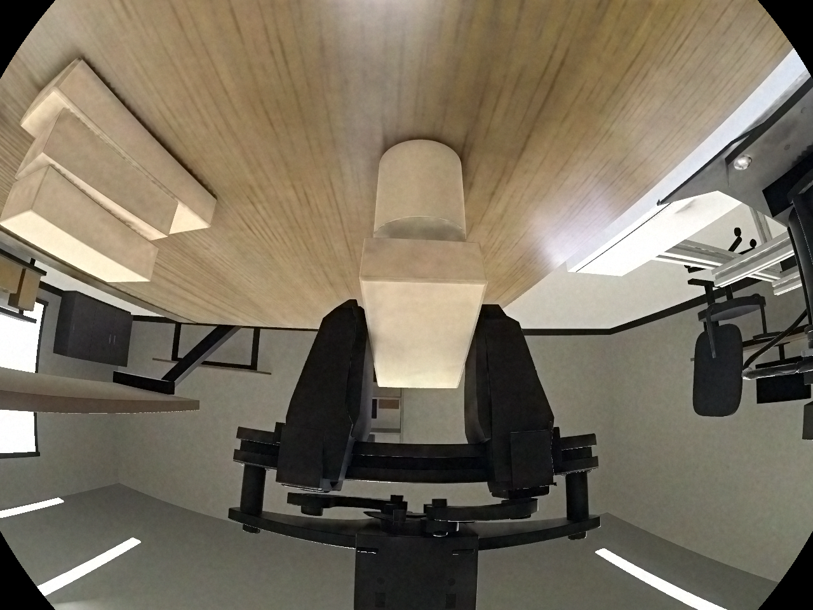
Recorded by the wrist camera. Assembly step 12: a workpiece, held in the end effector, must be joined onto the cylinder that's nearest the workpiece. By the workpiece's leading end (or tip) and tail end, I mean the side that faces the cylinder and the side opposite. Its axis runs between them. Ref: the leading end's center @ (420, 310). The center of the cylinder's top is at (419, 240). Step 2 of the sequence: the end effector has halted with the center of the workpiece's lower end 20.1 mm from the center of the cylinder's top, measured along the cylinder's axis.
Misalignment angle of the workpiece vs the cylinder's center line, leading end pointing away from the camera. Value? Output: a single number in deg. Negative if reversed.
23
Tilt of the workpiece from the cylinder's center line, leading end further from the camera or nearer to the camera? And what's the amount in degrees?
further, 23 deg
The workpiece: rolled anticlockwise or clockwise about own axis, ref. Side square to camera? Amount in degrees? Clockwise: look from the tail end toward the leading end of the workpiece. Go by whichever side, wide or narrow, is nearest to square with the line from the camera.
clockwise, 1 deg
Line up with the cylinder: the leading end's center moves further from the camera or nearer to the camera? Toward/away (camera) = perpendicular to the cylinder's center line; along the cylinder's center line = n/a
nearer
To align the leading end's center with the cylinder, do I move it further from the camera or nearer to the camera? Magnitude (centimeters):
nearer, 1.01 cm
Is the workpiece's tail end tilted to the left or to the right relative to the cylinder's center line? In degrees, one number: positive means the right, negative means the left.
0
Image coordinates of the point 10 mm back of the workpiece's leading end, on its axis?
(420, 336)
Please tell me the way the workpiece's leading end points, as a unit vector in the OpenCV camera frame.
[0.03, -0.79, 0.62]
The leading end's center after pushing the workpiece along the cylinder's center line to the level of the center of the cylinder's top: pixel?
(420, 253)
